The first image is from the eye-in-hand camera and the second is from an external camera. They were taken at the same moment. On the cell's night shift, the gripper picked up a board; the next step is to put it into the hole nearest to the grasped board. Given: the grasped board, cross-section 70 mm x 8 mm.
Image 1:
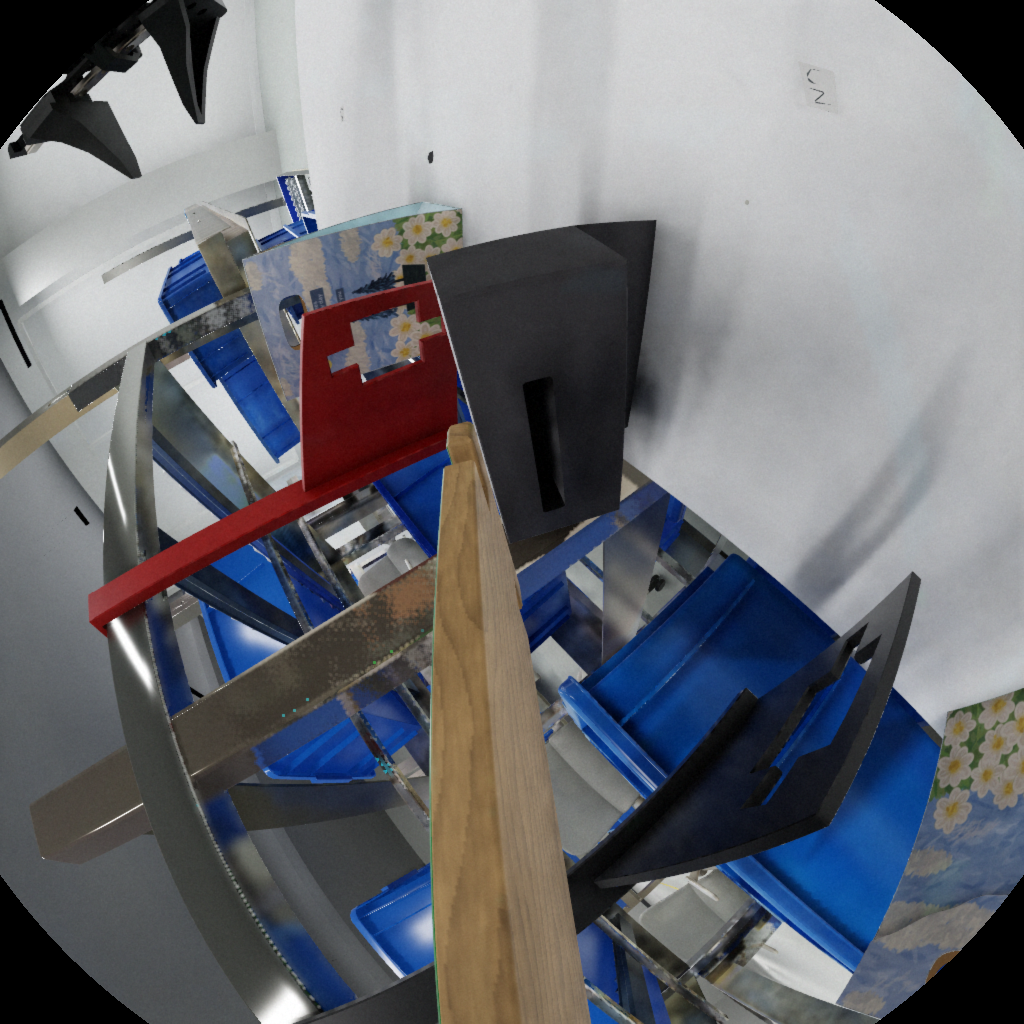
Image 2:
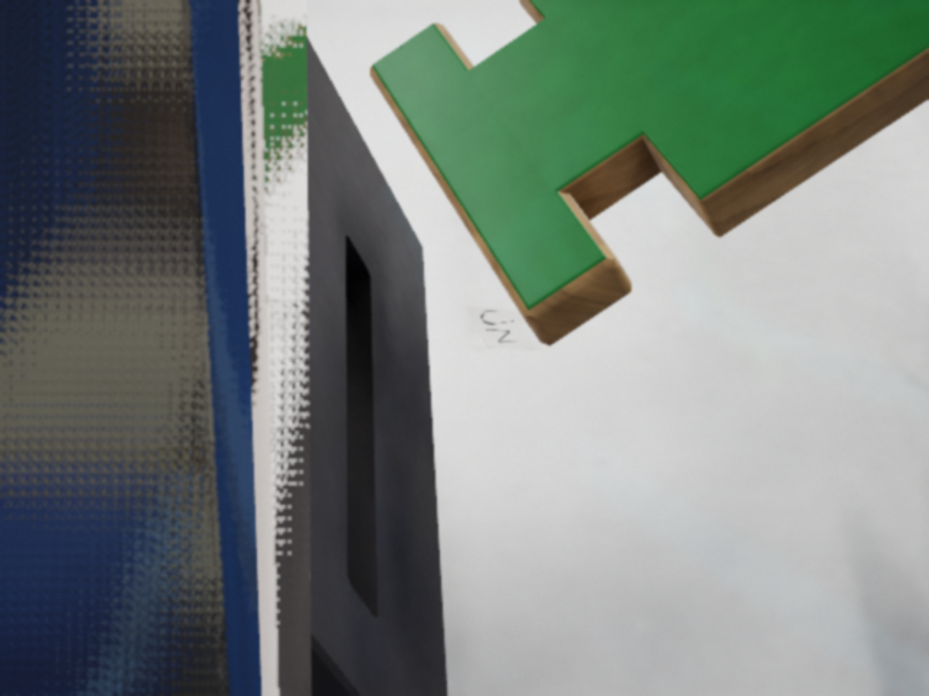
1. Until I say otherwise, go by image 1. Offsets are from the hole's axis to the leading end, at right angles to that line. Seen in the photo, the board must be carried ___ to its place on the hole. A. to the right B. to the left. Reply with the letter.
A
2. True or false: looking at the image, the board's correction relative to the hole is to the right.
True
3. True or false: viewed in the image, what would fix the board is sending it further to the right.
True
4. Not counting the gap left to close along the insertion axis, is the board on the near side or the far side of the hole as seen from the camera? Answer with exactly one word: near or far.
near
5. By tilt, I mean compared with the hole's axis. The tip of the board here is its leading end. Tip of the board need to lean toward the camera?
Yes
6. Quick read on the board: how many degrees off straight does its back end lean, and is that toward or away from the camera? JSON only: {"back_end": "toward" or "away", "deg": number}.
{"back_end": "toward", "deg": 18.2}
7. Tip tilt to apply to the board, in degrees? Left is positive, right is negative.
+4.1°
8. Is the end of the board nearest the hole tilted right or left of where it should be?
right
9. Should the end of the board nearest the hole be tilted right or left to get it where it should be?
left
